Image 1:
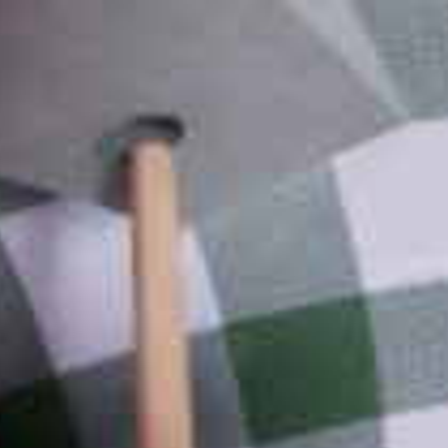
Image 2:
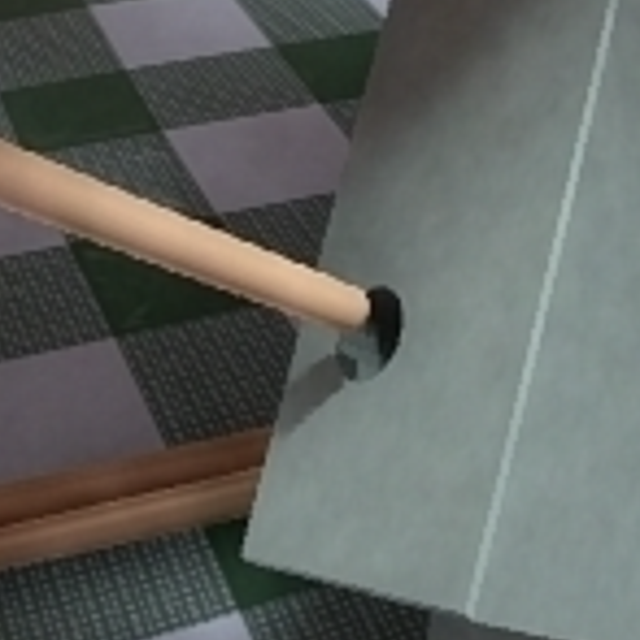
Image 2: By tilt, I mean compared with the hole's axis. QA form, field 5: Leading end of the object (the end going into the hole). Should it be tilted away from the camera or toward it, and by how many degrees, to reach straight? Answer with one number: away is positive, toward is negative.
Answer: 15°
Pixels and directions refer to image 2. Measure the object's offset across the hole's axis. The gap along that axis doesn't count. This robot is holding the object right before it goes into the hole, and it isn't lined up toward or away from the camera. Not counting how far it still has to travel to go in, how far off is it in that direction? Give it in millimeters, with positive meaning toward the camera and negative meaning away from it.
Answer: +1.4 mm
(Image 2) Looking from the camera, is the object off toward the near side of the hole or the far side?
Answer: Near side
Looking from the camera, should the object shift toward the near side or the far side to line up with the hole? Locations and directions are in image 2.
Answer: Far side
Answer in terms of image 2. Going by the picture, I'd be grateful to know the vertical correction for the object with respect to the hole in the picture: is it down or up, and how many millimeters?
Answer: Down, 1.5 mm
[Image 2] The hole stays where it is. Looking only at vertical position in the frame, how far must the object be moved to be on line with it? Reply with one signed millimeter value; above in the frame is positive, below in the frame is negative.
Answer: -1.5 mm
